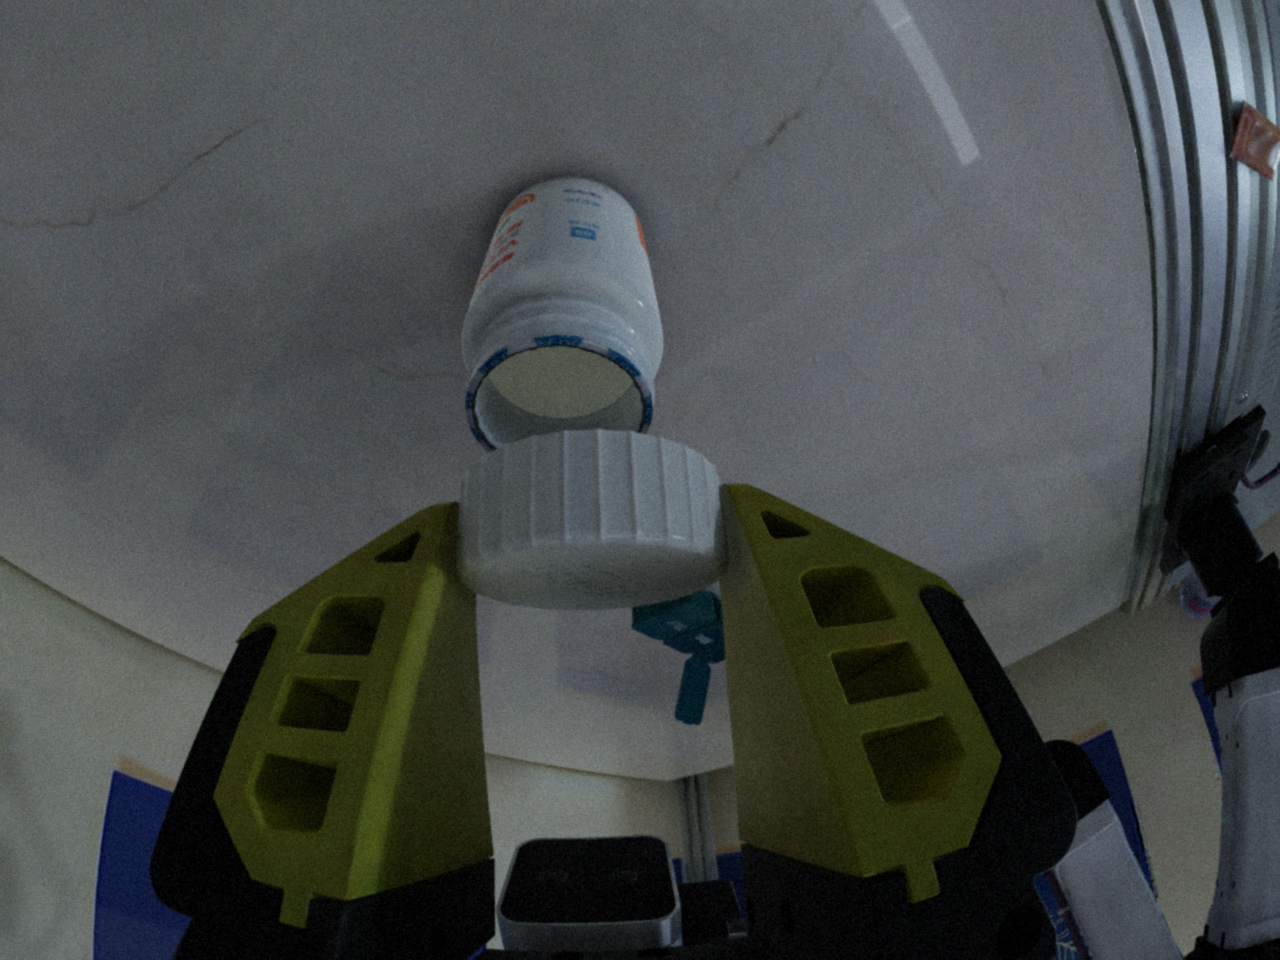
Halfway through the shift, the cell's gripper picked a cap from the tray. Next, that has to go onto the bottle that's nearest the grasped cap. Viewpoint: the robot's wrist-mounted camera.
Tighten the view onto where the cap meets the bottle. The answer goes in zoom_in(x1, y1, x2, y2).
zoom_in(330, 180, 740, 590)
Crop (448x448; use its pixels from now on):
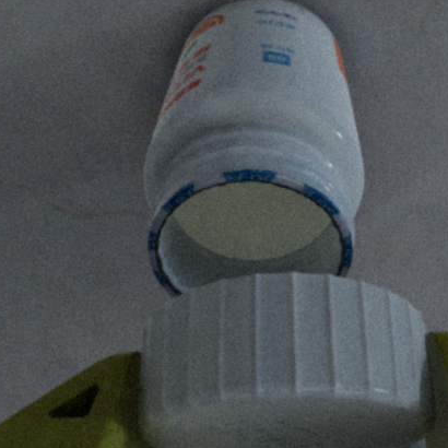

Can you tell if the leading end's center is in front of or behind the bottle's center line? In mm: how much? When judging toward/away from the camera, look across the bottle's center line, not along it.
0.8 mm in front

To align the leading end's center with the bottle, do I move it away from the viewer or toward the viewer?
away

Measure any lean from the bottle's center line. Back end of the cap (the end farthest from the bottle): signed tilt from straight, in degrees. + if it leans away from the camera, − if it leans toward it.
16°

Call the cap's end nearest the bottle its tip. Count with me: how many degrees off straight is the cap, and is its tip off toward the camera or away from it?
16 degrees, toward the camera.

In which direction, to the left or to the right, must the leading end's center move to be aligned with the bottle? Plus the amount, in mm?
5.7 mm left

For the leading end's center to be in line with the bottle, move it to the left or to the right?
left

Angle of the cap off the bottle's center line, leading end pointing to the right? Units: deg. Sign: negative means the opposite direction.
-1

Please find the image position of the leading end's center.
(284, 342)

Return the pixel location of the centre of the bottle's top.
(249, 258)

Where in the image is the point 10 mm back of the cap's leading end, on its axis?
(286, 406)

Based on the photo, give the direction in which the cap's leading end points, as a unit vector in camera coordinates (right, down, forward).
[-0.06, -0.90, 0.42]

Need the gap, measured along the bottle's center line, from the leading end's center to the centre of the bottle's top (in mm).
19.1

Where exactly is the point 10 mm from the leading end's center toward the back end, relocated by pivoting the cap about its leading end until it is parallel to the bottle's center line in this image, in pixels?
(285, 397)

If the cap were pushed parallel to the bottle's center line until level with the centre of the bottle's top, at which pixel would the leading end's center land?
(282, 255)
